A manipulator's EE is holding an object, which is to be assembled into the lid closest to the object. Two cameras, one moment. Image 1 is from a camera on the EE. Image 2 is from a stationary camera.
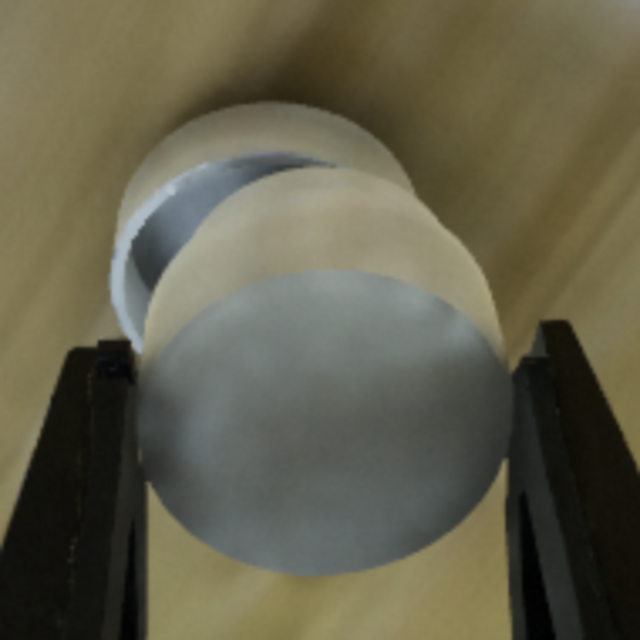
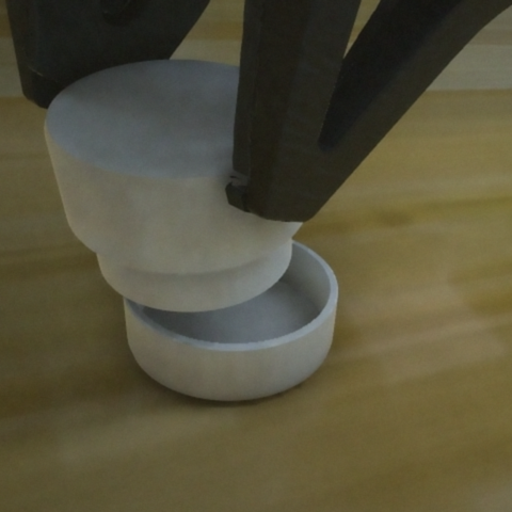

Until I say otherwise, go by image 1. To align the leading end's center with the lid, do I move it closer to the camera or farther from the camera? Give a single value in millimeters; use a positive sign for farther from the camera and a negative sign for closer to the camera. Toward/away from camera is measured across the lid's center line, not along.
+2.8
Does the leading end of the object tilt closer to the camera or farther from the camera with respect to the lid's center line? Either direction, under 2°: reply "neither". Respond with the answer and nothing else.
Farther
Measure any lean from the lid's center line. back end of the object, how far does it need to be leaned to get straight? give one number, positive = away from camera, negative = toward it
+6°
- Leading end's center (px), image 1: [320, 292]
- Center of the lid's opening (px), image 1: [271, 287]
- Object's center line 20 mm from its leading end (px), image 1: [326, 406]
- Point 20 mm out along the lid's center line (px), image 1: [273, 414]
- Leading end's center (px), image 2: [198, 249]
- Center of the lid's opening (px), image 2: [234, 281]
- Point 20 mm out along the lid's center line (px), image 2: [236, 169]
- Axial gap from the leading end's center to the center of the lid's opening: 5.0 mm
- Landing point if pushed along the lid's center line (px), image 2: [199, 275]
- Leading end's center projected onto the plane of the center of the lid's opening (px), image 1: [318, 263]
